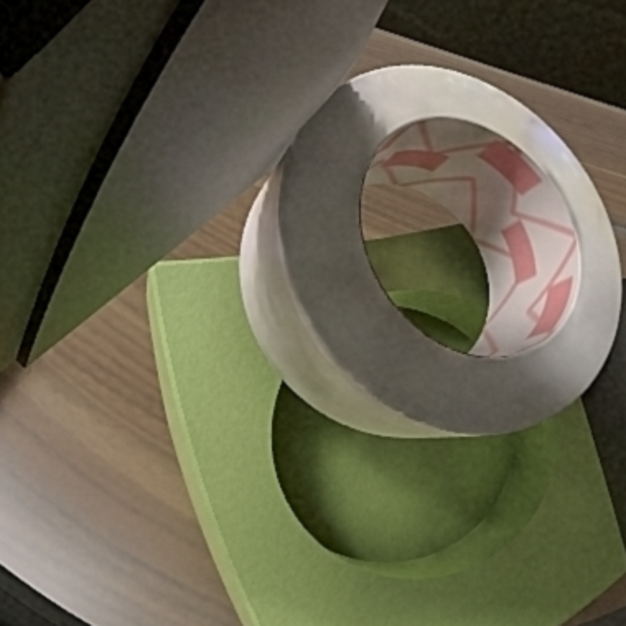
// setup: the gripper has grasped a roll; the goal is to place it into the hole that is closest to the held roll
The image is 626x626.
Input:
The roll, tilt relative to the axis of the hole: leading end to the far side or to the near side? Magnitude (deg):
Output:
near side, 1°

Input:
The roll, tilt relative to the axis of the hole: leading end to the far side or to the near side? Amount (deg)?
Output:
near side, 1°

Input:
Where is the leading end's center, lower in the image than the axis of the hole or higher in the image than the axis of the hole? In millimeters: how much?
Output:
higher, 34.7 mm
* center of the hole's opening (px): (433, 433)
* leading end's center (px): (403, 276)
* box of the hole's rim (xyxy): [271, 289, 556, 579]
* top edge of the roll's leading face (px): (365, 135)
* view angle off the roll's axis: 32°
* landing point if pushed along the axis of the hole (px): (383, 287)
